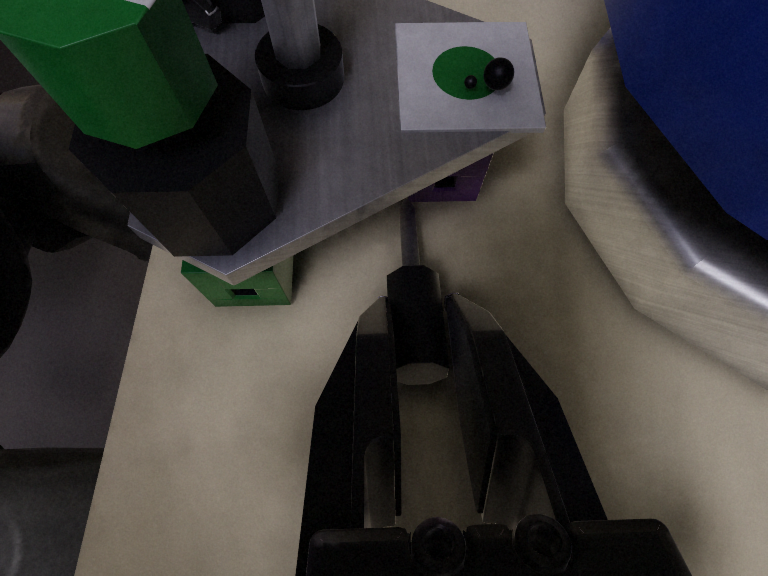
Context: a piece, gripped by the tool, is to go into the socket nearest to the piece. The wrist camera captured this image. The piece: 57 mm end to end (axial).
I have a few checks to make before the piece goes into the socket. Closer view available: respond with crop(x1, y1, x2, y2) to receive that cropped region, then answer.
crop(320, 160, 490, 330)
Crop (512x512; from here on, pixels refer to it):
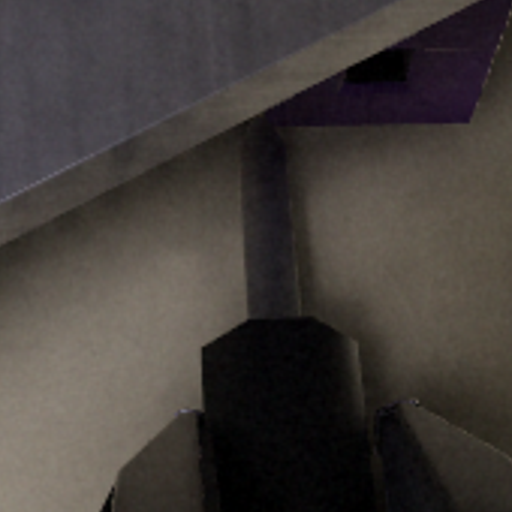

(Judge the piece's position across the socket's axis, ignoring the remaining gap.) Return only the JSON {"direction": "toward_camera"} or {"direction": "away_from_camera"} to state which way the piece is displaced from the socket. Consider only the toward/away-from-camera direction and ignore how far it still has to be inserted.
{"direction": "away_from_camera"}

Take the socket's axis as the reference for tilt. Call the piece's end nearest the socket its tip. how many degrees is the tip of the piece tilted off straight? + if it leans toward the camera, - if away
-11°

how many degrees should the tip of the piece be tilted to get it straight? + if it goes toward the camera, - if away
+11°
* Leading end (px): (259, 121)
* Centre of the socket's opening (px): (379, 70)
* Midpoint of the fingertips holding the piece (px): (284, 466)
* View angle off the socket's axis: 57°
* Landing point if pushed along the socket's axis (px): (258, 112)
